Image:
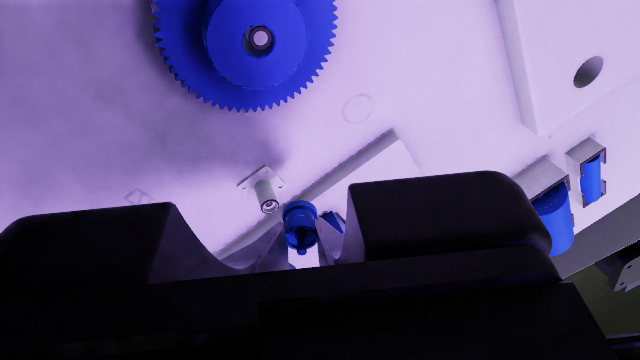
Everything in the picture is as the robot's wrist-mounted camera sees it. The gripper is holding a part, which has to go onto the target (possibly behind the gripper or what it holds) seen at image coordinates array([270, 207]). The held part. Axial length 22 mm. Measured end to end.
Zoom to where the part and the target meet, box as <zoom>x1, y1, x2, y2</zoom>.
<zoom>210, 120, 350, 260</zoom>
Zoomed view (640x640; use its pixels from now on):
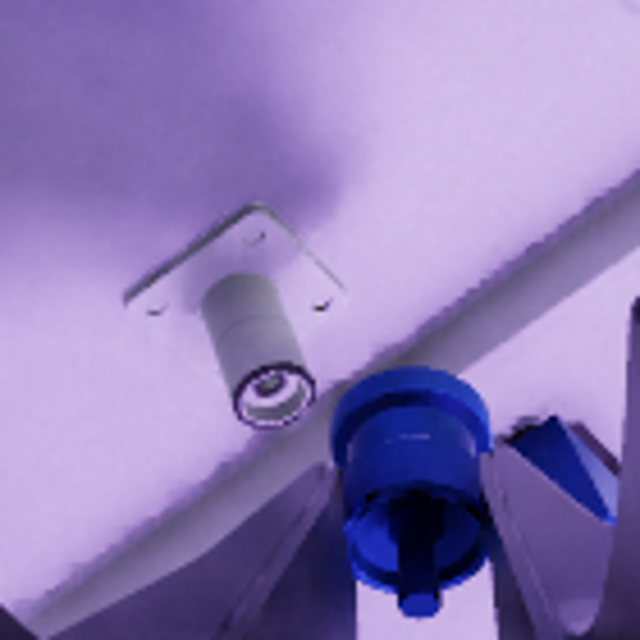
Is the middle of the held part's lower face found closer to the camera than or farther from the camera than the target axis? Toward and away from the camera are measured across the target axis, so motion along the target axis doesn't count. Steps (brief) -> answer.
Leading end at (410, 424), target at (275, 399)
Gap along the axis ≈ 13.4 mm
Pushed straight on, it lands at (369, 333)
Its miss has a component of 25.6 px closer to the camera
Scale that way ≈ 7.42 px/mm
Offset = 25.6 / 7.42 = 3.5 mm
Final answer: Closer
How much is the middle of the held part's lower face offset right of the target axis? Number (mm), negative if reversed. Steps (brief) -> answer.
Leading end at (410, 424), target at (275, 399)
Gap along the axis ≈ 13.4 mm
Pushed straight on, it lands at (369, 333)
Its miss has a component of 112.2 px right
Scale that way ≈ 10.34 px/mm
Offset = 112.2 / 10.34 = 10.9 mm
Final answer: 10.9
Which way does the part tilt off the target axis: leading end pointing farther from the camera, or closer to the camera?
Farther
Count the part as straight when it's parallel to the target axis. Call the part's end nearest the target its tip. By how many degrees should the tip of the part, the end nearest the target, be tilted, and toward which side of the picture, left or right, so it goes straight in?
14° to the left
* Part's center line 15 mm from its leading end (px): (416, 541)
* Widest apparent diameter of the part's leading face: 162 px
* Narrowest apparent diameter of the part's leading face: 120 px
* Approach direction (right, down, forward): [-0.33, -0.61, 0.72]
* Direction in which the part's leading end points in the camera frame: [-0.07, -0.60, 0.80]
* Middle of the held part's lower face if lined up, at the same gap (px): (310, 493)
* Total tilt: 15°
